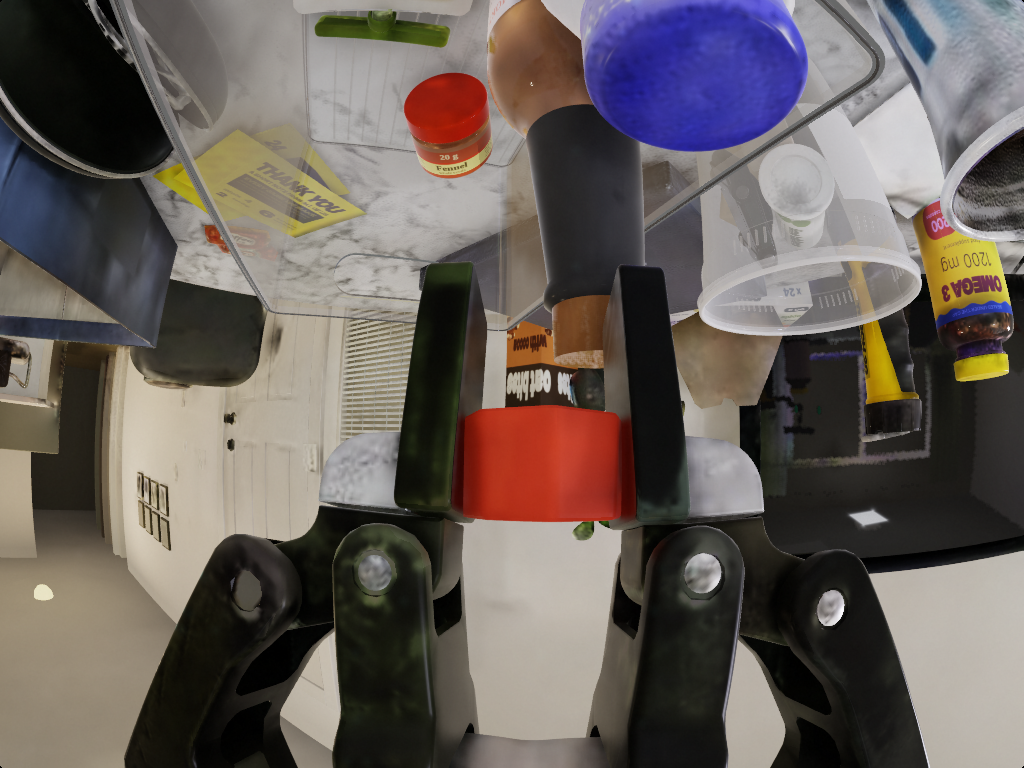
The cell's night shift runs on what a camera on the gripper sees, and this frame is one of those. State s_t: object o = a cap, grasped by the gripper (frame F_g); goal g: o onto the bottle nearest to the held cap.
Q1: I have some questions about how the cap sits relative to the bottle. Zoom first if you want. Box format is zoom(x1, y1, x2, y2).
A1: zoom(150, 70, 710, 630)
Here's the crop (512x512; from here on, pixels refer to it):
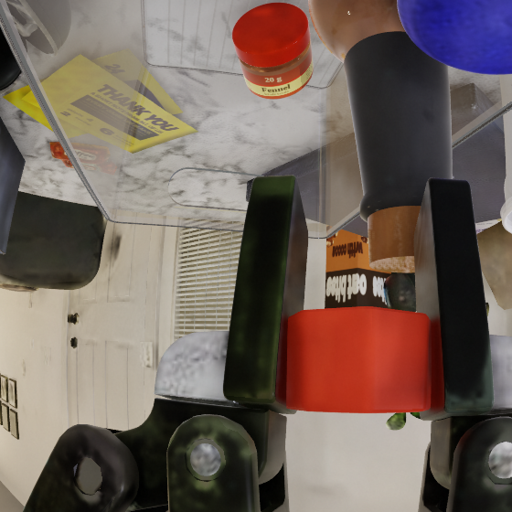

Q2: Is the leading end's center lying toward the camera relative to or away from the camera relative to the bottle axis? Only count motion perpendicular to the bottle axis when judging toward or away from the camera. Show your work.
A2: Leading end at (358, 322), bottle at (411, 265)
Gap along the axis ≈ 15.2 mm
Pushed straight on, it lands at (358, 231)
Its miss has a component of 33.7 px toward the camera
Scale that way ≈ 1.13 px/mm
Offset = 33.7 / 1.13 = 29.8 mm
Answer: toward

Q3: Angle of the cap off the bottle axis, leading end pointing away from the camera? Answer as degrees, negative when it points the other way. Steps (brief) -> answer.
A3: Leading end at (358, 322)
10 mm back along its center line: (358, 385)
If it were straight, that would be at (358, 384)
The difference has a component of 1.0 px toward the camera
At about 0.8 px/mm, that's 1.0 / 0.8 = 1.2 mm
Its rear end leans asin(1.2 / 10) = 7° that way, so its leading end points away from the camera
Answer: 7

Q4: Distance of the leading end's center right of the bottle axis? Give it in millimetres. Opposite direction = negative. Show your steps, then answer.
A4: Leading end at (358, 322), bottle at (411, 265)
Gap along the axis ≈ 15.2 mm
Pushed straight on, it lands at (358, 231)
Its miss has a component of 50.1 px left
Scale that way ≈ 4.93 px/mm
Offset = 50.1 / 4.93 = 10.2 mm
Answer: -10.2
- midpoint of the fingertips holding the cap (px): (360, 207)
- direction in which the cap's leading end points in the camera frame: [0.02, -0.96, 0.27]
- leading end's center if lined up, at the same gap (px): (412, 329)
